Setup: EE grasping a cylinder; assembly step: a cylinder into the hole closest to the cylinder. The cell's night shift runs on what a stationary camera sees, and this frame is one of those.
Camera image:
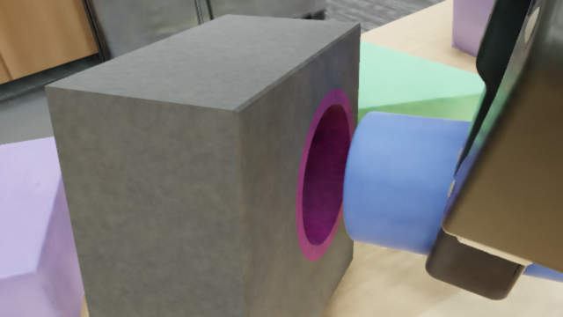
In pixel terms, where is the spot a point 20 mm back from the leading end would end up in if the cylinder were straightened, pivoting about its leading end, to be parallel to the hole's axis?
[430, 187]
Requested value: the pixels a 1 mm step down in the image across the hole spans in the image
3.4
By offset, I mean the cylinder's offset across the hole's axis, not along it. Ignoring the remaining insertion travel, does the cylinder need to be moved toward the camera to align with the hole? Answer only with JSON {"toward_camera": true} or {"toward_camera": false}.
{"toward_camera": true}
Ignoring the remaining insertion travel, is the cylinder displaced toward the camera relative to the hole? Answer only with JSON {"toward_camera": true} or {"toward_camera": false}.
{"toward_camera": false}
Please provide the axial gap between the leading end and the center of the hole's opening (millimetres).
9 mm
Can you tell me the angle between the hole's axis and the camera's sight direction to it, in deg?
73.2°
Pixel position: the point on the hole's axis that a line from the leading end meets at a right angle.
[358, 180]
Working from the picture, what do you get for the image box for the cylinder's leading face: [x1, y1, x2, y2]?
[340, 111, 381, 241]
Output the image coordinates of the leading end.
[362, 176]
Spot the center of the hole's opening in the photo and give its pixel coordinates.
[328, 175]
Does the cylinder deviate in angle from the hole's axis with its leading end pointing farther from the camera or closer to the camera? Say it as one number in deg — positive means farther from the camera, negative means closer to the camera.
2.4
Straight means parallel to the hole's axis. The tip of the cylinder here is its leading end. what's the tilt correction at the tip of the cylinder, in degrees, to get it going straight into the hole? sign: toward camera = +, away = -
+2.4°
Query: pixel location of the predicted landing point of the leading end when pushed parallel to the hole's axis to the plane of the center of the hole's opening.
[333, 171]
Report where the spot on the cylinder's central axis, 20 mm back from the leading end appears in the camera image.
[430, 185]
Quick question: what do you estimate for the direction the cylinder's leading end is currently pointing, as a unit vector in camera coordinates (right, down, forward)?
[-0.91, -0.12, 0.41]
